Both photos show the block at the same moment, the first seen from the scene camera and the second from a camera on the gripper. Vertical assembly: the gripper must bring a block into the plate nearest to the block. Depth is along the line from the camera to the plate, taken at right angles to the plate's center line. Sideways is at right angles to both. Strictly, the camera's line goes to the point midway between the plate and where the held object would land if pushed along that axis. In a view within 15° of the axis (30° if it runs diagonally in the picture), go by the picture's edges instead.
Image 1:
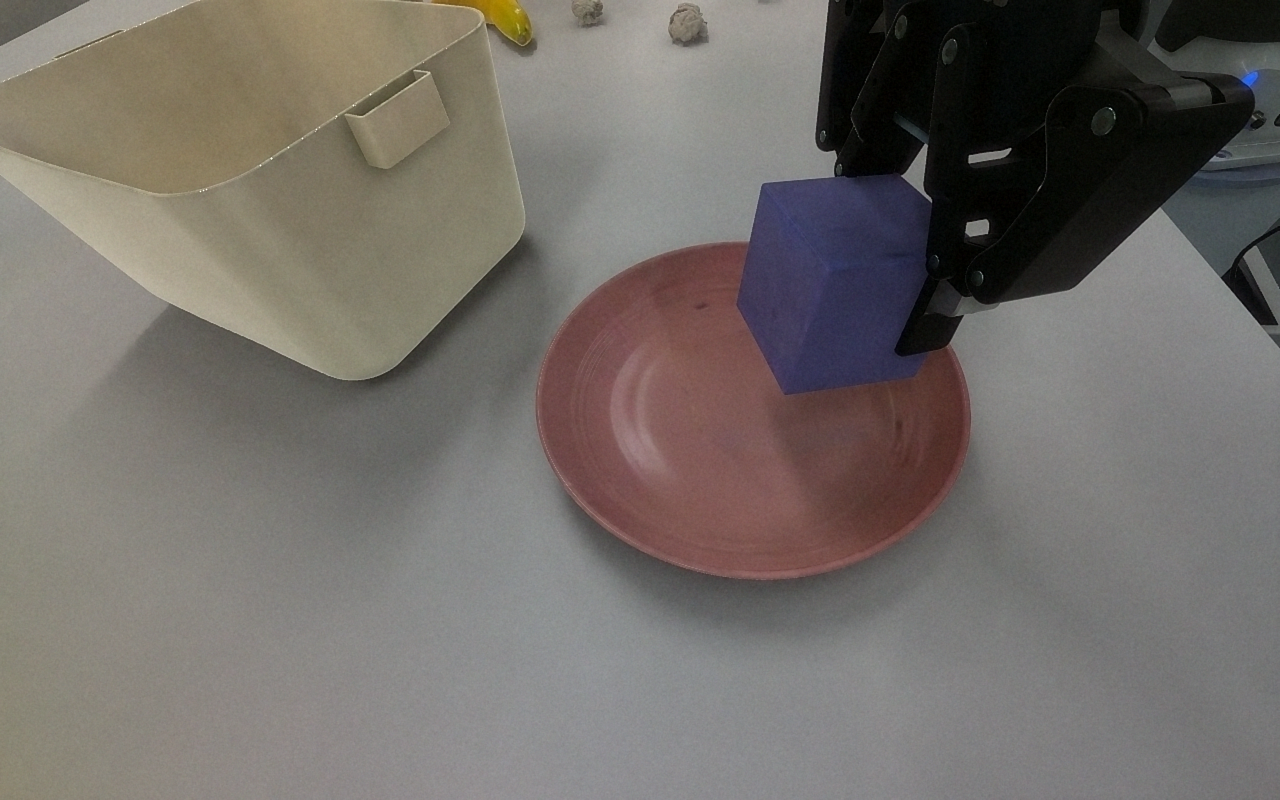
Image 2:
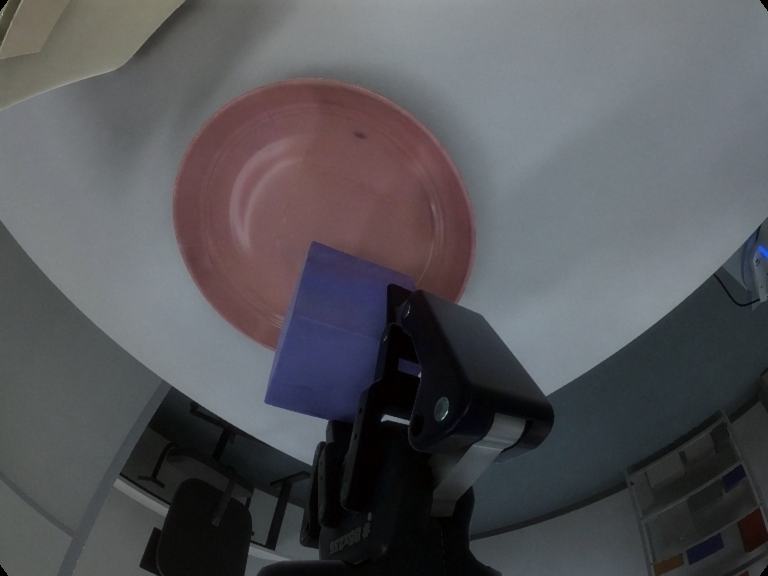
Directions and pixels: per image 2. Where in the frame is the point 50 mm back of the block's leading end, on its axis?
[340, 366]

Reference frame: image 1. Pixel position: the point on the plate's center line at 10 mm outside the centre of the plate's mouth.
[741, 356]

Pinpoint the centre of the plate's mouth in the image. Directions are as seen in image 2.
[306, 251]

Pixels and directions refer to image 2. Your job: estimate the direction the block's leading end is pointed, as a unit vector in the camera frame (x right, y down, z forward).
[-0.06, -0.56, 0.83]

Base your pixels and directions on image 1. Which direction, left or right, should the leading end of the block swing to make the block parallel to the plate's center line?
Right

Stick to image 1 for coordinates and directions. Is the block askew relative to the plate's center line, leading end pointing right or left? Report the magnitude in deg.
Left, 5.3°

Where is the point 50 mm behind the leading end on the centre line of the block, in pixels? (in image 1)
[855, 238]

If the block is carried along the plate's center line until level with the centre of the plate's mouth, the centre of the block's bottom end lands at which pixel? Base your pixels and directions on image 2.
[350, 282]

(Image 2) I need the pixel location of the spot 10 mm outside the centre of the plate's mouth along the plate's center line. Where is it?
[300, 259]

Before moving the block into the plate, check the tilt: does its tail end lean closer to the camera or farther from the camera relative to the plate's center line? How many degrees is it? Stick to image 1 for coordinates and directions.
Farther, 7.2°

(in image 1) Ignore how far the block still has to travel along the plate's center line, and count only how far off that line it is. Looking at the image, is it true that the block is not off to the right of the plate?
No

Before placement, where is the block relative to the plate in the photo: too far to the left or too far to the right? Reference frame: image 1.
It's too far to the right.

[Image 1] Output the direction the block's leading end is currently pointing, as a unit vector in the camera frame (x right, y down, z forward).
[-0.02, 0.67, 0.74]

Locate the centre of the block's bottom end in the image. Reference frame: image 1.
[819, 339]

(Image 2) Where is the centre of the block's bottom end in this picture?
[344, 301]

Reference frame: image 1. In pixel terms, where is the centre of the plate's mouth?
[740, 370]

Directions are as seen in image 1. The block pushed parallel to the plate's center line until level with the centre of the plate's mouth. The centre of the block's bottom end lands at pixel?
[812, 367]

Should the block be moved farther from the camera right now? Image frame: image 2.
No

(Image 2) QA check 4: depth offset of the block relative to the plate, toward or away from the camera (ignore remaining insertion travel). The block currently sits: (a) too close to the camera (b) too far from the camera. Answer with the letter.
b

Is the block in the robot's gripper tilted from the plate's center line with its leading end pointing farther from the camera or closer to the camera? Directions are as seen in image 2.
Farther

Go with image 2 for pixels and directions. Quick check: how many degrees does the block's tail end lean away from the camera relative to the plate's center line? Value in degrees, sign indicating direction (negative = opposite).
-4.2

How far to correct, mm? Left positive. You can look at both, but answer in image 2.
33 mm
